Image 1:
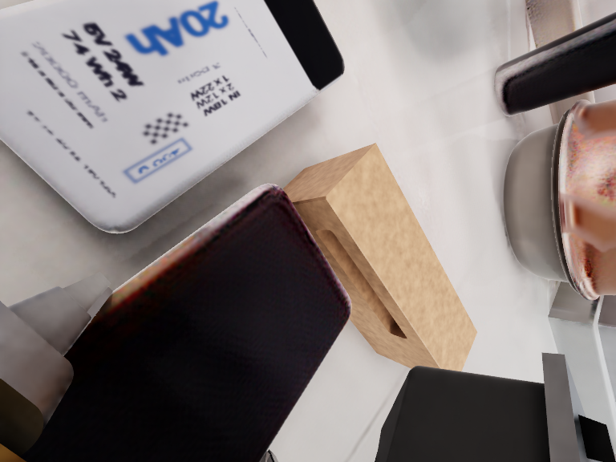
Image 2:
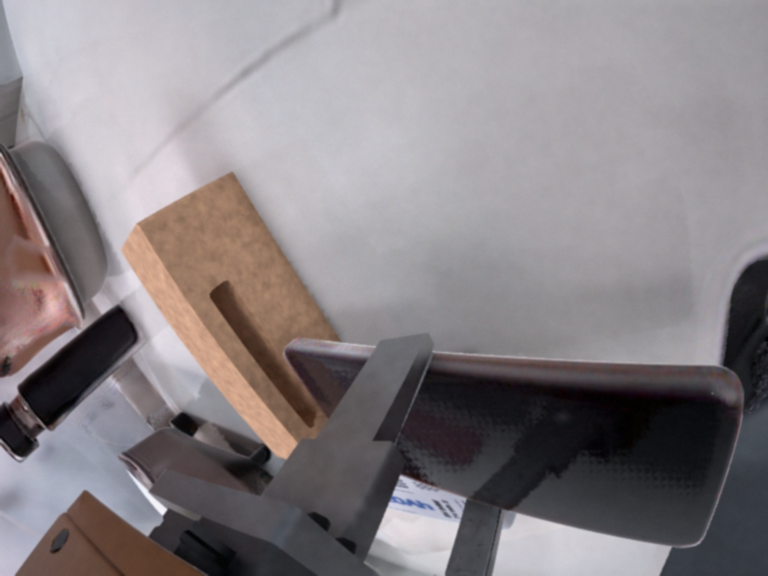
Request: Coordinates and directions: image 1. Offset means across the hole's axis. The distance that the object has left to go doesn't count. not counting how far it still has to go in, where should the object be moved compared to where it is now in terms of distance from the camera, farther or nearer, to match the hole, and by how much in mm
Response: farther, 14.7 mm
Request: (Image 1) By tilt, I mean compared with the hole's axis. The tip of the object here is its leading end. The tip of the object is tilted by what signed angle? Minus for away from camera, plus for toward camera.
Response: -10°
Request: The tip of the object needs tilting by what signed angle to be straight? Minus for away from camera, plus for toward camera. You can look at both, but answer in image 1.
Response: +10°
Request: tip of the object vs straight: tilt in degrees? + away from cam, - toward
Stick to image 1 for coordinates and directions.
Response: +10°
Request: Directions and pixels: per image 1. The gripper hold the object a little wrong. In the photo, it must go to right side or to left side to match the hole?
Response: Right side
